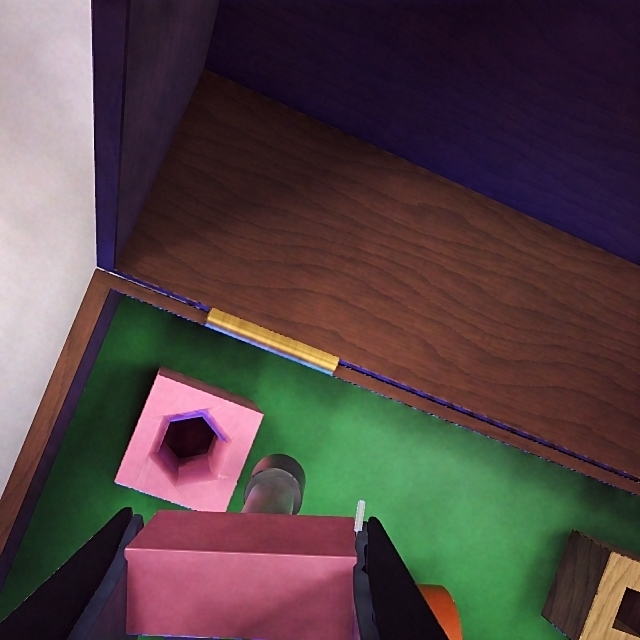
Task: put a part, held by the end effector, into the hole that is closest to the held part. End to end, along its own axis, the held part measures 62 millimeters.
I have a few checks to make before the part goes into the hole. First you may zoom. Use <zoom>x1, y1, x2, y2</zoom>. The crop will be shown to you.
<zoom>110, 310, 440, 640</zoom>
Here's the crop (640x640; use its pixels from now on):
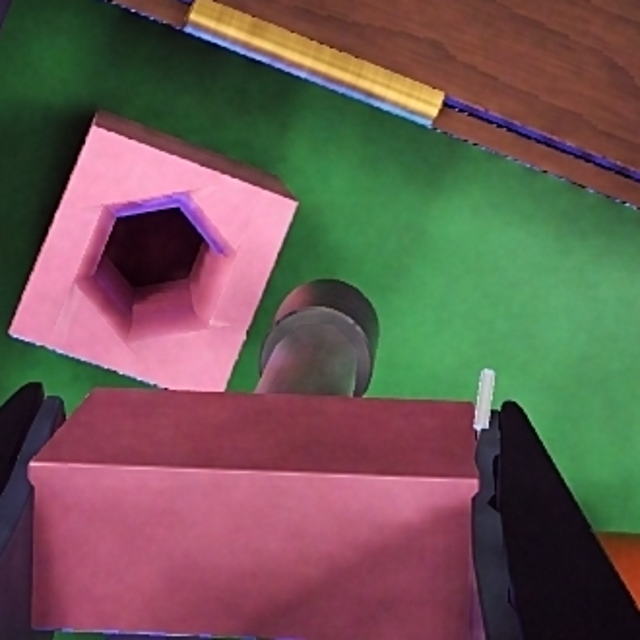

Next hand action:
Swing the part's back end 12° to the right, pivoting on its leading end. Move the part 18.0 mm to the left and 4.4 mm toward the top of the picture. Then push it straight in.

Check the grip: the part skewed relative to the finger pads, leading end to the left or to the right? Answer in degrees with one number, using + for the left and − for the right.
0
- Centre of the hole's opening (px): (155, 267)
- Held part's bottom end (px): (327, 330)
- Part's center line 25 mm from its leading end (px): (304, 396)
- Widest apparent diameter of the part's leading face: 106 px
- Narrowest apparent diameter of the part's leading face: 104 px
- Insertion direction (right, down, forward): [-0.18, -0.01, 0.98]
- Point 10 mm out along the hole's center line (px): (157, 283)

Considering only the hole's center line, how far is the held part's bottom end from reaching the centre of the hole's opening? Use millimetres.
Hard to tell when looking along the axis: probably 1 to 19 mm. A side view would help.
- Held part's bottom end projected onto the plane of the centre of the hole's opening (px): (309, 299)
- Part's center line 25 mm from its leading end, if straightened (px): (361, 391)
